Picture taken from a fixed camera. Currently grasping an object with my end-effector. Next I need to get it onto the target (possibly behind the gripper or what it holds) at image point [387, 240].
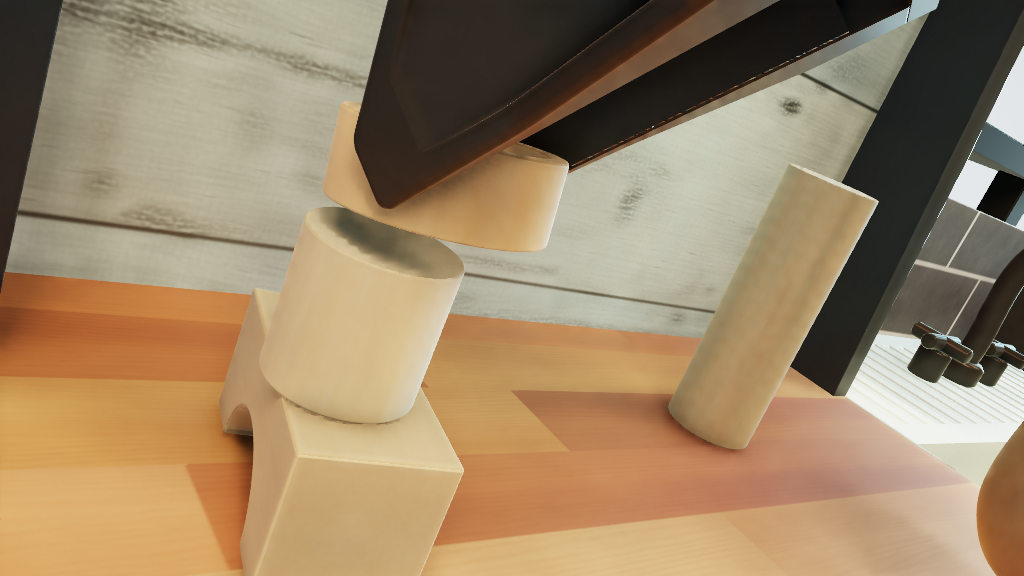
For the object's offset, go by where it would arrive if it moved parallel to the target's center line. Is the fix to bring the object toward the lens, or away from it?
Toward the lens, 3.9 mm.
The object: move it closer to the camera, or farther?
Closer
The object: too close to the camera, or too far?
Too far
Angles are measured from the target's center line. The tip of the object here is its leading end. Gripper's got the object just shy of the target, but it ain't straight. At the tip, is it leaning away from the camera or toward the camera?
Toward
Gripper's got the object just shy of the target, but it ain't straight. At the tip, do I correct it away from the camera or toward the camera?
Away
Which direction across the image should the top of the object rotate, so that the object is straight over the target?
Right
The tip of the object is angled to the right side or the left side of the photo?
It is angled to the right side.
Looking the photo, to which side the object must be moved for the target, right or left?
Left
